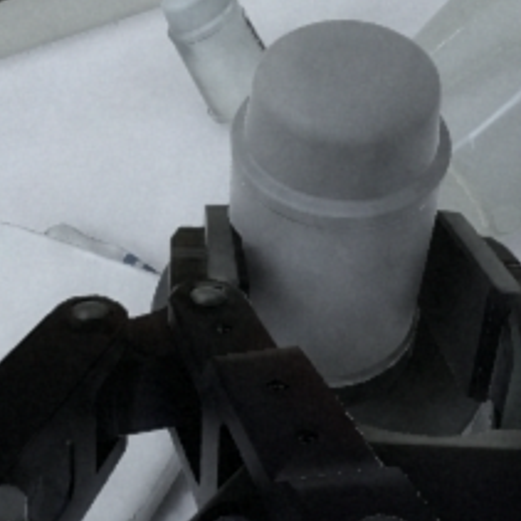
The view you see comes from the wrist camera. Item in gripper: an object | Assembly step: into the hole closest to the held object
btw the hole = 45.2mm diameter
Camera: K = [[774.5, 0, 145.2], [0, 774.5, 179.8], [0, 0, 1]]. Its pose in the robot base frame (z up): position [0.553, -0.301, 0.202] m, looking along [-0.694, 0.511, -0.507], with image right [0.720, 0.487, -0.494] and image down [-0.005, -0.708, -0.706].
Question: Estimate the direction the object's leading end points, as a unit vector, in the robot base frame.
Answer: [-0.46, -0.04, -0.89]
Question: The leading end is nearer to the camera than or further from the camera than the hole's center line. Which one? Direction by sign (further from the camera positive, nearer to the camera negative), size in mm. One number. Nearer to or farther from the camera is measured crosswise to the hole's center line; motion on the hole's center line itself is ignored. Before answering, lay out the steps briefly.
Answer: Leading end at [316, 300], hole at [313, 318]
Gap along the axis ≈ 6.2 mm
Pushed straight in, it lands at [315, 314]
Its miss has a component of 3.7 px further from the camera
Scale that way ≈ 3.74 px/mm
Offset = 3.7 / 3.74 = 1.0 mm
Answer: 1.0
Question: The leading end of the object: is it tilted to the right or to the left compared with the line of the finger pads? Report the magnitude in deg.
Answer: 5 deg right
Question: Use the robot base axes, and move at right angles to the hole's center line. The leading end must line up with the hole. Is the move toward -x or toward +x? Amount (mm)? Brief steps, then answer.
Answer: Move to the right ≈ -0.4 mm, along [0.85, 0.34, -0.39]
Move further from the camera ≈ -1.0 mm, along [-0.31, 0.94, 0.14]
x: -0.4 × 0.85 + -1.0 × -0.31 = 0.0 mm
Answer: 0.0 mm
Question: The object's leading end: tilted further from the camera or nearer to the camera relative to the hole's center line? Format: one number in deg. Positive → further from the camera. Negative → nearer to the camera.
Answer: -1
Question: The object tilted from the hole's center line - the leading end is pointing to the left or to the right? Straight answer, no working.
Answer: Left
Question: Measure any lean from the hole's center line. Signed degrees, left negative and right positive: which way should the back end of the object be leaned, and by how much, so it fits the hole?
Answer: -3°
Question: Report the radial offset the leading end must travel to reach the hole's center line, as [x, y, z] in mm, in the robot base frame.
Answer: [-0.1, -1.1, 0.0]
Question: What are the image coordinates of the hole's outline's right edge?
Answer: [415, 325]
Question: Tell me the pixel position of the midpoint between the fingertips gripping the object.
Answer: [321, 249]
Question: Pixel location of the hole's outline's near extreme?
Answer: [310, 410]
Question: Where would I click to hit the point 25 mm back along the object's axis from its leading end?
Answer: [326, 233]
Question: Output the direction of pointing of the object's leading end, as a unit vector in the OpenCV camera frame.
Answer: [0.08, 0.66, 0.75]
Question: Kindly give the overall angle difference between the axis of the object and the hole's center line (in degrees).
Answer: 4
